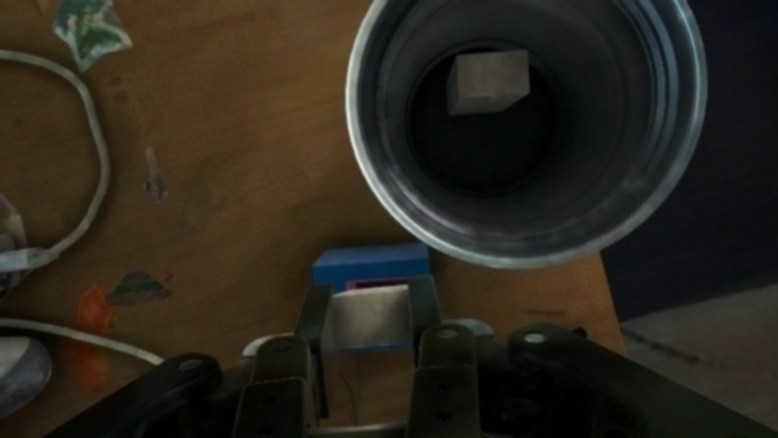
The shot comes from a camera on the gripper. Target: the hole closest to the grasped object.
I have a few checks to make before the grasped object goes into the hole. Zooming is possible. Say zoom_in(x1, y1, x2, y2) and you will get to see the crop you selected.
zoom_in(240, 208, 470, 438)
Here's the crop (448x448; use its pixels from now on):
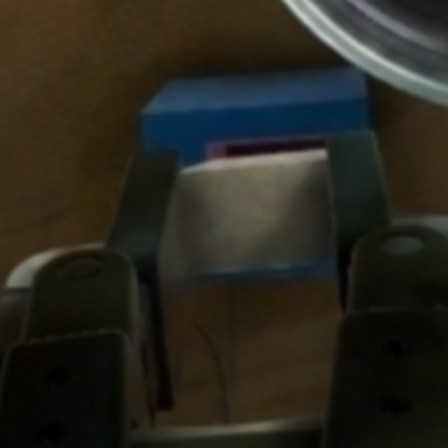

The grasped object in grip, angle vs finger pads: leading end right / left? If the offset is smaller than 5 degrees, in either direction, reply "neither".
neither

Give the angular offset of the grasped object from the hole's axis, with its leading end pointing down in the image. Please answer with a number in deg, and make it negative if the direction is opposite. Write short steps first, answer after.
Leading end at (276, 191)
50 mm back along its center line: (265, 206)
If it were straight, that would be at (261, 261)
The difference has a component of 53.8 px up in the image
At about 6.11 px/mm, that's 53.8 / 6.11 = 8.8 mm
Its rear end leans asin(8.8 / 50) = 10° that way, so its leading end points down in the image
Answer: 10

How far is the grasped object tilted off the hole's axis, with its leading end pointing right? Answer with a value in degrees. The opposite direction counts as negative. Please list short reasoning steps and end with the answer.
Leading end at (276, 191)
50 mm back along its center line: (265, 206)
If it were straight, that would be at (261, 261)
The difference has a component of 3.8 px right
At about 6.19 px/mm, that's 3.8 / 6.19 = 0.6 mm
Its rear end leans asin(0.6 / 50) = 1° that way, so its leading end points left
Answer: -1
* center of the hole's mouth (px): (278, 180)
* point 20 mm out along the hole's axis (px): (273, 203)

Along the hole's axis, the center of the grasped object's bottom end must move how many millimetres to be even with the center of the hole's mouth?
Unclear when looking along the axis: about 0 to 16 mm. A look from the side would help.
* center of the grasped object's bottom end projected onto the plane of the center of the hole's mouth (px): (278, 181)
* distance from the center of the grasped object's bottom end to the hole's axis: 0.2 mm
